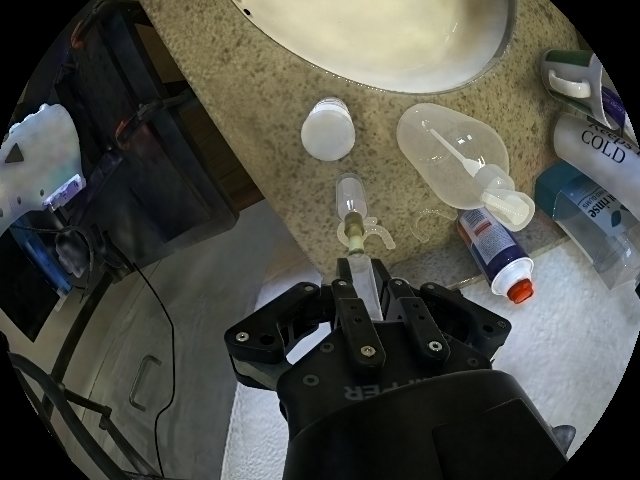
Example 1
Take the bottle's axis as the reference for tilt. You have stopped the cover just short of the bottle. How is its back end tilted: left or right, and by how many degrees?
Right, 4°
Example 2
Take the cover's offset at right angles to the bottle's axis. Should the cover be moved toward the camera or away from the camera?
away from the camera
